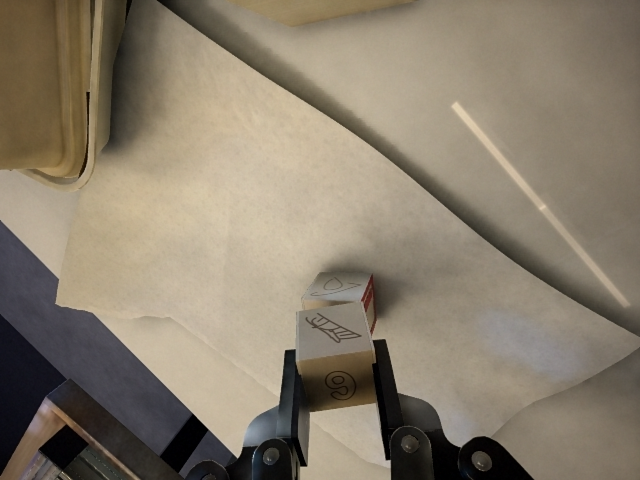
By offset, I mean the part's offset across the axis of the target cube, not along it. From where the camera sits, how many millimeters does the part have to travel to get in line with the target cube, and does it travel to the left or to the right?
1 mm, to the left
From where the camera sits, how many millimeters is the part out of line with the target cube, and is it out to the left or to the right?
1 mm, to the right
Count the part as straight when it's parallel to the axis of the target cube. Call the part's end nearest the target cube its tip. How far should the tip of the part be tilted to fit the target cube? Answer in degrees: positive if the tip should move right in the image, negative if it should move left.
+21.1°
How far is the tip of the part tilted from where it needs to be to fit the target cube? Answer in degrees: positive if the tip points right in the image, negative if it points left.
-21.1°
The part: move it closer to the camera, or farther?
Farther
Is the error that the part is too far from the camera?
No
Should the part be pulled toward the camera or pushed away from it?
pushed
